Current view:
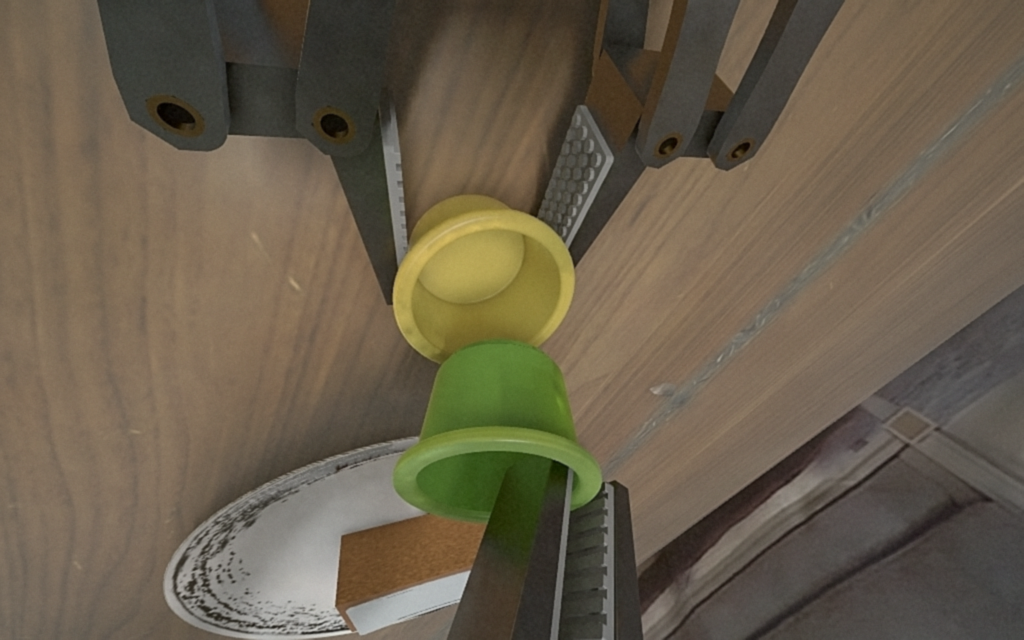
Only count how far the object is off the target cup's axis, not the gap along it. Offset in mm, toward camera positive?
-22 mm
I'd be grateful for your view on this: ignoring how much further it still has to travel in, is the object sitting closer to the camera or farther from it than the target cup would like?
farther
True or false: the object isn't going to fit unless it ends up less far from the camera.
True
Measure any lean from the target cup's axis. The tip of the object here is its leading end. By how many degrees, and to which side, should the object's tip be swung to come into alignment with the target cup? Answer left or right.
17 degrees, left
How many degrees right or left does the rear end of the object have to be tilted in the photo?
17° right.
